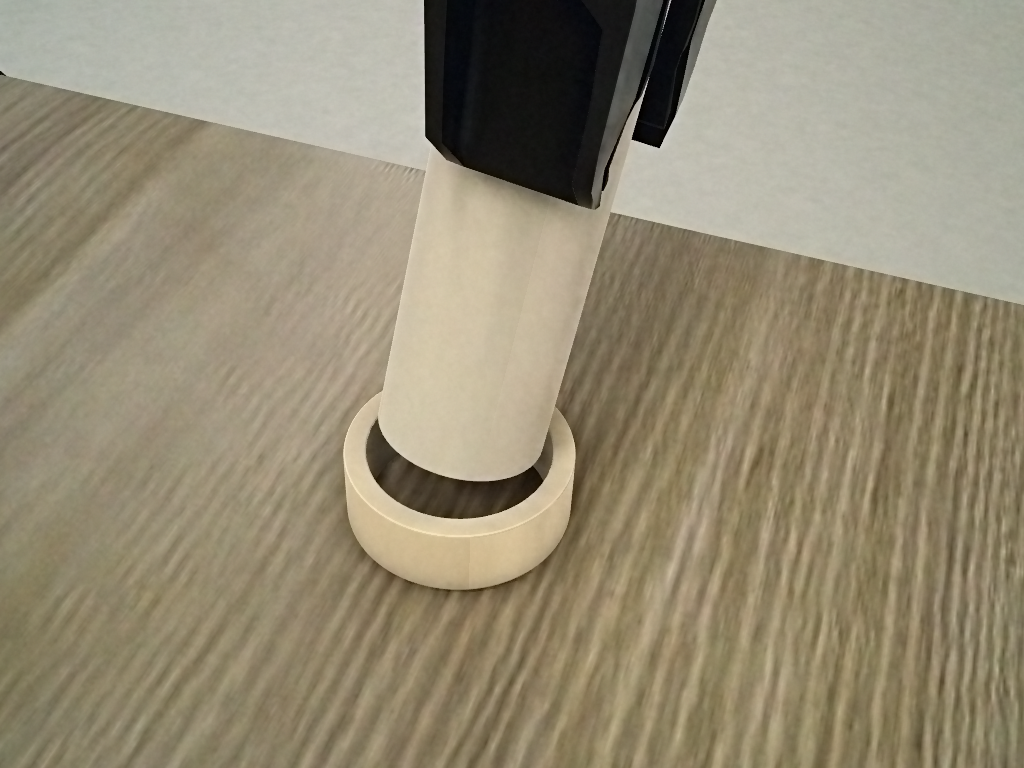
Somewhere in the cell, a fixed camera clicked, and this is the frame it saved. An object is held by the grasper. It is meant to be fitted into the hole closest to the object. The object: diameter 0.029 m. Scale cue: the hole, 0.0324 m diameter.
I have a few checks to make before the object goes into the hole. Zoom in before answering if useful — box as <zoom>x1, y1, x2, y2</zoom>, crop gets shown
<zoom>210, 10, 760, 560</zoom>
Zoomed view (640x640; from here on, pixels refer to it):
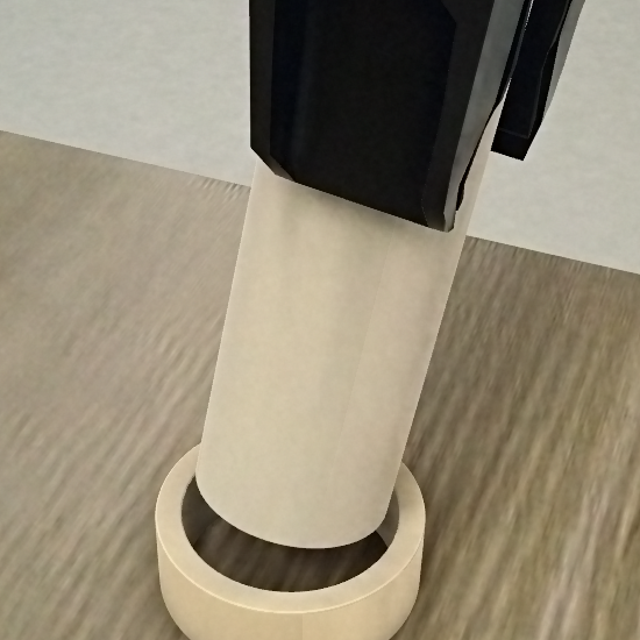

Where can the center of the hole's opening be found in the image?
[290, 507]

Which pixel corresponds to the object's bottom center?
[292, 487]

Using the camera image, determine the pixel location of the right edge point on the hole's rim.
[399, 508]

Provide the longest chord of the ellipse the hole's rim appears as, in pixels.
216 px

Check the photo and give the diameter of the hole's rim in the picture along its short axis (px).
156 px

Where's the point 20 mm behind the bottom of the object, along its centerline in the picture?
[319, 374]

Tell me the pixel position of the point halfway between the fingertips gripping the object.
[410, 163]

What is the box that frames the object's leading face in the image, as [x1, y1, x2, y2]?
[195, 431, 386, 549]

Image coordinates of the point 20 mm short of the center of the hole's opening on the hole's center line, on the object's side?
[291, 409]

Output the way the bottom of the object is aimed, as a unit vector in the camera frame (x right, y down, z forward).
[-0.22, 0.82, 0.53]

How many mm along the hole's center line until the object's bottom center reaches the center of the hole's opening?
4.3 mm

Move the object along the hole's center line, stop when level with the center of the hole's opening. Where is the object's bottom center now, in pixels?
[291, 507]

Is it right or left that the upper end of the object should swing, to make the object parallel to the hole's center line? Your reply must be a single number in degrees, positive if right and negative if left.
-11

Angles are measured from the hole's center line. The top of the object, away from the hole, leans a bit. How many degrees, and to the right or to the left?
11° to the right

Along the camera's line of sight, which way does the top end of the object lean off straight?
Away from the camera

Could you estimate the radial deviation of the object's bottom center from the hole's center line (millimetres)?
0.2 mm
